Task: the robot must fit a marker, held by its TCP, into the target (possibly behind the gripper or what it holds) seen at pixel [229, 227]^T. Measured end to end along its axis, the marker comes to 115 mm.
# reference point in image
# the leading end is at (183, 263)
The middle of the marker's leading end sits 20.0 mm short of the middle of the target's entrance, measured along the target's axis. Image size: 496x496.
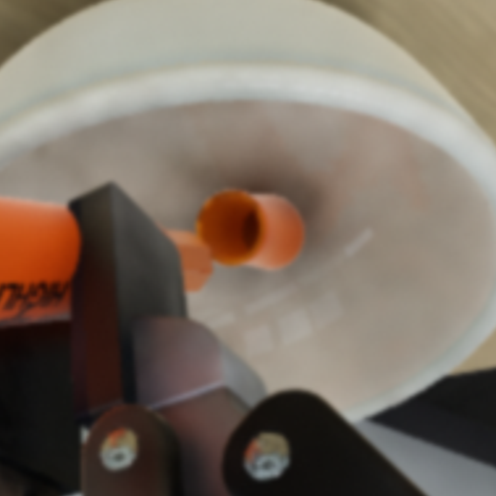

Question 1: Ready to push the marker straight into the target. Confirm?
Not yet. Swing the marker's tail end 4° to the far side, pivoting on its leading end. Move the marker 8 mm toward the top of the picture and 2 mm to the near side. Then slide it straight in.
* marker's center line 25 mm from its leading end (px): (135, 262)
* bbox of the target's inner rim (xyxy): [200, 195, 260, 259]
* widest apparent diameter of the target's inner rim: 64 px
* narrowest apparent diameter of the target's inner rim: 59 px
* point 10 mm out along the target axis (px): (212, 226)
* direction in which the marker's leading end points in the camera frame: [0.45, -0.03, 0.89]
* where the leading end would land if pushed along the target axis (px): (220, 263)
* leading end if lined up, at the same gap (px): (193, 224)
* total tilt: 4°
